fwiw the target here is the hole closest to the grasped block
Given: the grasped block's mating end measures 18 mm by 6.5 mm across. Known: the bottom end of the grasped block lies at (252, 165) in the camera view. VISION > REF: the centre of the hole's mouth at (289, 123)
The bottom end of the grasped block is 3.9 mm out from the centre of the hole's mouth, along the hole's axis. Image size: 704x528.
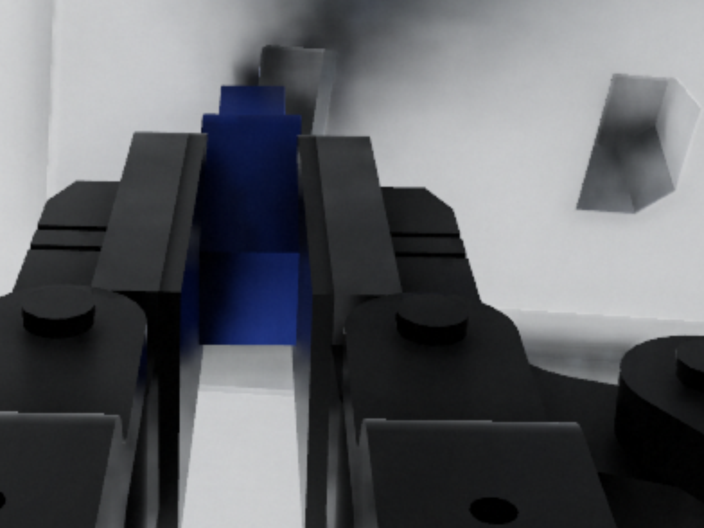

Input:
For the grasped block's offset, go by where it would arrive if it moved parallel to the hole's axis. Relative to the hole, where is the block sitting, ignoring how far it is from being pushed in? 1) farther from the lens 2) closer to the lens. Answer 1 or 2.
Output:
1
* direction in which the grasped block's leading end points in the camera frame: [-0.01, -0.36, 0.93]
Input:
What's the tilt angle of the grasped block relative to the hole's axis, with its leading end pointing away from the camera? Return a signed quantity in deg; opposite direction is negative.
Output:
14
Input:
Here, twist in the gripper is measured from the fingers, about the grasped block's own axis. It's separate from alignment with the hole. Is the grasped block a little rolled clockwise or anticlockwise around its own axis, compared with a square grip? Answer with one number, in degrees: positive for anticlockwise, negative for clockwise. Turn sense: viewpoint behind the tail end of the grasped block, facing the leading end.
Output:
1
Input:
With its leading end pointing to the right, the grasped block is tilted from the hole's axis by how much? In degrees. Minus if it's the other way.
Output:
0
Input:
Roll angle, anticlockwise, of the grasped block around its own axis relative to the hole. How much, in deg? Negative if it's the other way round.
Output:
5
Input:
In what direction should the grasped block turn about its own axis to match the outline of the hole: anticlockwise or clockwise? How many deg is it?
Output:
5° clockwise
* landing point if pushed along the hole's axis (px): (252, 141)
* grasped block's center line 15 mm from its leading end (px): (250, 237)
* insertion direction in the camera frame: [-0.02, -0.58, 0.82]
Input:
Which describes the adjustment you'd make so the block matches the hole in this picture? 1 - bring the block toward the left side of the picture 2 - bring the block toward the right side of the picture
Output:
2
